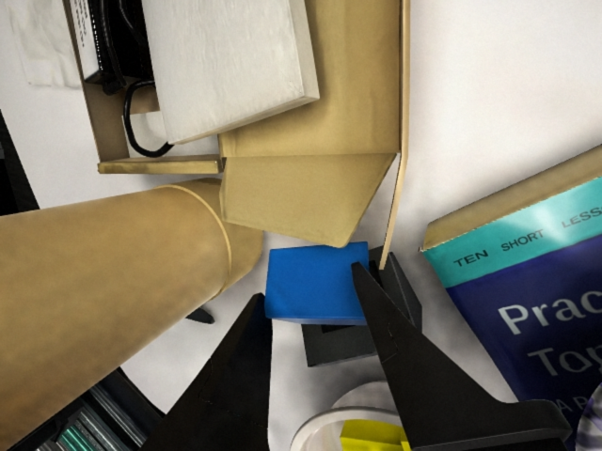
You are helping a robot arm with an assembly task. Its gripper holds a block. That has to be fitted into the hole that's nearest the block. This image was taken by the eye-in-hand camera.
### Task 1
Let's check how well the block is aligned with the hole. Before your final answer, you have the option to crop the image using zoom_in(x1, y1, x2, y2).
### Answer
zoom_in(260, 240, 440, 420)
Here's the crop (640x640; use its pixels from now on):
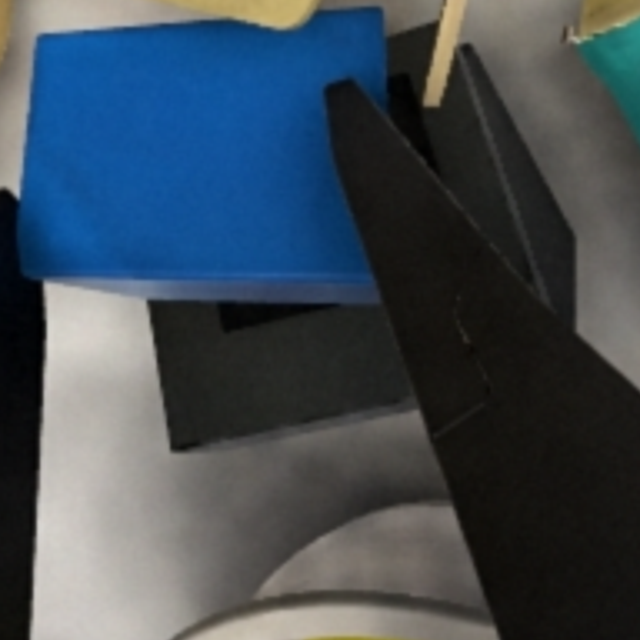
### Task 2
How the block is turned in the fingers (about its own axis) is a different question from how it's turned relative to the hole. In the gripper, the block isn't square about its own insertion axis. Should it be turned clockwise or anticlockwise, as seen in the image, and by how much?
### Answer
anticlockwise, 15°
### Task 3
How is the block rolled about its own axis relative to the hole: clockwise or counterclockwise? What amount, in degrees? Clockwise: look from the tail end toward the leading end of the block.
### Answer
14° clockwise
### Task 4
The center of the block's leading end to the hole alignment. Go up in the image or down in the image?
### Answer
up
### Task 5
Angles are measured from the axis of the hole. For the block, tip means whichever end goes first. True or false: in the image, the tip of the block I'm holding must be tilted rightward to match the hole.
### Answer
True
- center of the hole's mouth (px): x=316, y=200
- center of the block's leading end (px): x=258, y=186
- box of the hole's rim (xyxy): [185, 71, 471, 333]
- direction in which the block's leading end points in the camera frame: [0.38, 0.39, 0.84]
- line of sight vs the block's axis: 20°
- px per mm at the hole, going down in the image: 5.9
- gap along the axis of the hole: 24.3 mm
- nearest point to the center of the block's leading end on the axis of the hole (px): x=272, y=169
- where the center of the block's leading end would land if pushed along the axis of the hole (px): x=303, y=215
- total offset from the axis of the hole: 3.3 mm
